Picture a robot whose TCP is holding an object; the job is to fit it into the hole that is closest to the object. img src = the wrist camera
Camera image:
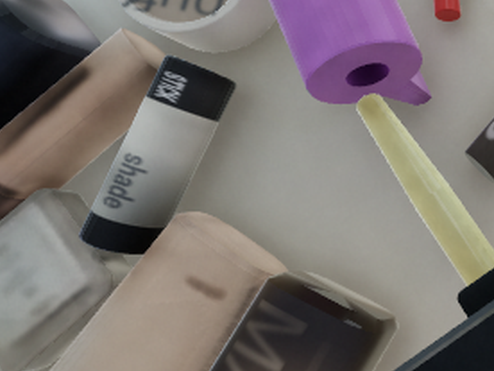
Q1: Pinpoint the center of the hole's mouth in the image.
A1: x=368, y=75
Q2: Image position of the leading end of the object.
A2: x=366, y=99
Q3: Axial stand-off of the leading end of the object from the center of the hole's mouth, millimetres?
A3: 8.9 mm
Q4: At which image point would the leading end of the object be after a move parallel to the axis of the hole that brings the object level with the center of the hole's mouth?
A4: x=354, y=71
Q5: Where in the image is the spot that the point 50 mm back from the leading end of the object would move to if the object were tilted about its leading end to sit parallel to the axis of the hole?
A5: x=441, y=270
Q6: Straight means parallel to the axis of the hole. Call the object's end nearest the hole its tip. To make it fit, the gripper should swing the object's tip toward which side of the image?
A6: Right
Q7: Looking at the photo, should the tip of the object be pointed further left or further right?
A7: It should be pointed further right.
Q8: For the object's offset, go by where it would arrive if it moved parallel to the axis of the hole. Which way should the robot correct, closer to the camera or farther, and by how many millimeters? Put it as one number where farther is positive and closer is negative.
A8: +4.5 mm
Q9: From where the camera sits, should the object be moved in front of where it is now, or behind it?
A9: behind
